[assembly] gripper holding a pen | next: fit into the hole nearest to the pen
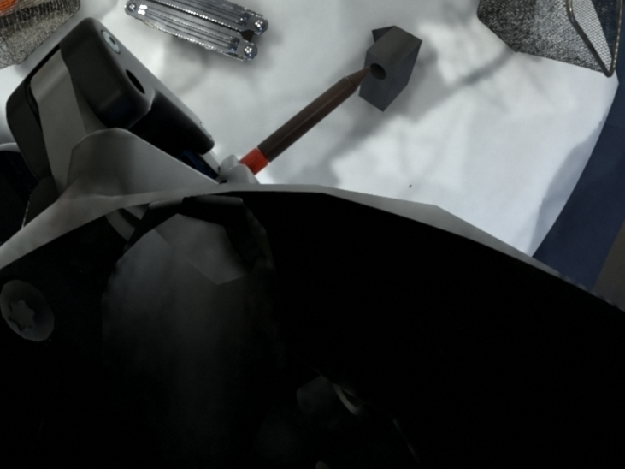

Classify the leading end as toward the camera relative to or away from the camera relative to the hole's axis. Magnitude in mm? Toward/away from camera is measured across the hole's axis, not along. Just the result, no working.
toward, 10 mm
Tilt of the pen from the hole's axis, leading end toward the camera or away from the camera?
toward
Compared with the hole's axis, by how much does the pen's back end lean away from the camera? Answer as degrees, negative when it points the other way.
+9
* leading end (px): (369, 67)
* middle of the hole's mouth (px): (377, 71)
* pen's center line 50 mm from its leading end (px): (301, 123)
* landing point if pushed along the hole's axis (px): (380, 57)
